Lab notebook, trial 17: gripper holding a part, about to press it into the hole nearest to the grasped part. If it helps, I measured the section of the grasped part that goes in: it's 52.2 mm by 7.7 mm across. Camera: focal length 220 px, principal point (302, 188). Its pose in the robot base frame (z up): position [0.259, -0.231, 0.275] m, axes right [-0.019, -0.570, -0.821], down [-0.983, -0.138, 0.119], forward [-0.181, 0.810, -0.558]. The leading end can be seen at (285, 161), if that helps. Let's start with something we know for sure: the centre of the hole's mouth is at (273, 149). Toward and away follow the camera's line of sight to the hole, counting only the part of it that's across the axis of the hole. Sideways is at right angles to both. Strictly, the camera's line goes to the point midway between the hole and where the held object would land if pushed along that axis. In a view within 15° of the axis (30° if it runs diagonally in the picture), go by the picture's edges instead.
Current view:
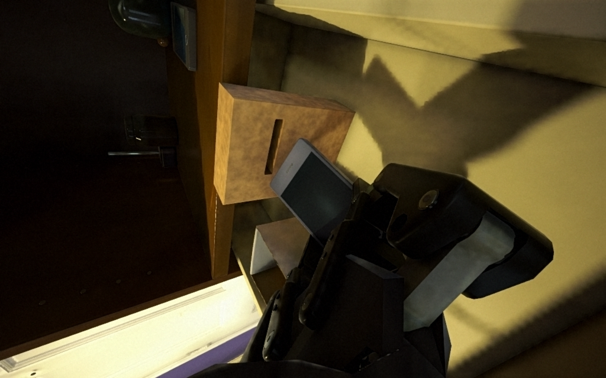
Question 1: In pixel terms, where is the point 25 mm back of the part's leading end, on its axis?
(304, 181)
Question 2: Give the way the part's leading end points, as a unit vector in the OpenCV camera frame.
[-0.64, -0.68, 0.35]
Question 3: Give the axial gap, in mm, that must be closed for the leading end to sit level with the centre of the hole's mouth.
14 mm
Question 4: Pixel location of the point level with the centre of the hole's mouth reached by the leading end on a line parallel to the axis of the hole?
(278, 153)
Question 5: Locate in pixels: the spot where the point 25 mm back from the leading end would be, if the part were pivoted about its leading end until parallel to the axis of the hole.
(300, 178)
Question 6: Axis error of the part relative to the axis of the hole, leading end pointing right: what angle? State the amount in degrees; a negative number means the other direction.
-2.6
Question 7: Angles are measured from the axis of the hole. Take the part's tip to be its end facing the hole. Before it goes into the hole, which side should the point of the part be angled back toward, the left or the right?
It should be angled back toward the right.
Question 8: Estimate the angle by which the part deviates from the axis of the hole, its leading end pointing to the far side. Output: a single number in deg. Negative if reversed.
-17.7
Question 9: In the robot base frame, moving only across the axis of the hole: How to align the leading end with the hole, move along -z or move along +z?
+z
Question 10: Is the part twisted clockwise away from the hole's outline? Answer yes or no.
Yes
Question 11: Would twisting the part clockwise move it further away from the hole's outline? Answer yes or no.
Yes
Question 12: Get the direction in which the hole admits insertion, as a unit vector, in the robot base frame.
[0.49, 0.87, 0.00]
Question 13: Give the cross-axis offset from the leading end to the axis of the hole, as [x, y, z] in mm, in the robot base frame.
[4.1, -2.3, 5.8]
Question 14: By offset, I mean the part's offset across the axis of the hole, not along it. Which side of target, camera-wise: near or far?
Far.
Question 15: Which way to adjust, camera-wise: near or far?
Near.
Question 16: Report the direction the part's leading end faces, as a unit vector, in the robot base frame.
[0.62, 0.74, 0.25]
